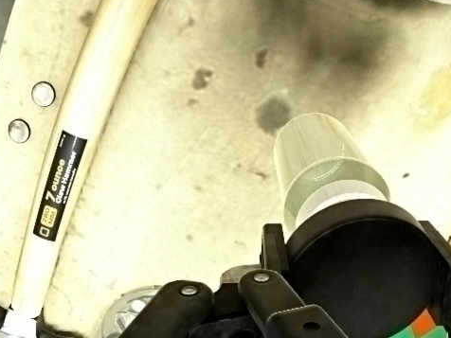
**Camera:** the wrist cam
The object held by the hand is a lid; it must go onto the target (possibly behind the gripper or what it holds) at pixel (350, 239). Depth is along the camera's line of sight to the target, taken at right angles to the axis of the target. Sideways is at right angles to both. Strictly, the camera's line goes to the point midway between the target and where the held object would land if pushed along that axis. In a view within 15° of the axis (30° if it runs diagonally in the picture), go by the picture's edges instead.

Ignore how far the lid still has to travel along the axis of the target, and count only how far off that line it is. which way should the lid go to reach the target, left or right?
right
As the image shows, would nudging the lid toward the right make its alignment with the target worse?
No
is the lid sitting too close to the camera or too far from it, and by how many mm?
too close to the camera, 10.8 mm
